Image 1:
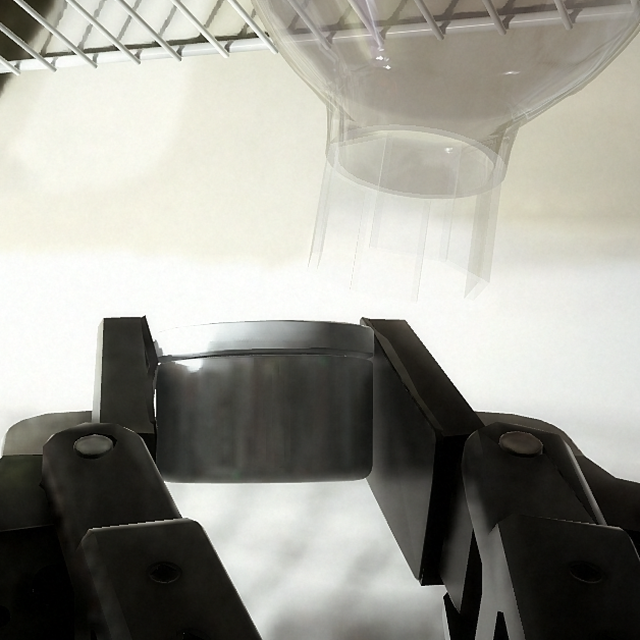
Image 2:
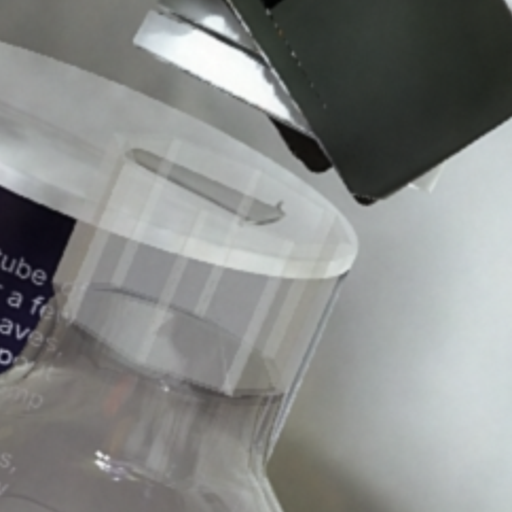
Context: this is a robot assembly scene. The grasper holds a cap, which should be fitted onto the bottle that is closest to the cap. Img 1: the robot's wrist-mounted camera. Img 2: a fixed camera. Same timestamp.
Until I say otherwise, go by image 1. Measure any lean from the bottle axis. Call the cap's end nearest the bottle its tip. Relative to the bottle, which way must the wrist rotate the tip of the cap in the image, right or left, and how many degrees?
Right, 12 degrees
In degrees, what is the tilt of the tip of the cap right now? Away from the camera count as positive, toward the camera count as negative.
-8°
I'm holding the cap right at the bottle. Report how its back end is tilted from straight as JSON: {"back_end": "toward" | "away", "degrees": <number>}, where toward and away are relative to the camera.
{"back_end": "away", "degrees": 8}
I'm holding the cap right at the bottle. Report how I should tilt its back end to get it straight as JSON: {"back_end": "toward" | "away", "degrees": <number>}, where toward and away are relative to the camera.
{"back_end": "toward", "degrees": 8}
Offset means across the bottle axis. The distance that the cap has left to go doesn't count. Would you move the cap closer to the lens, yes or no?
No
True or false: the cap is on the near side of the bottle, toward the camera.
True
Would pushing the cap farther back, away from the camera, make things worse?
No
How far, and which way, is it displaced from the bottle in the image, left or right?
17.1 mm left
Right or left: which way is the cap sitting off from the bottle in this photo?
left
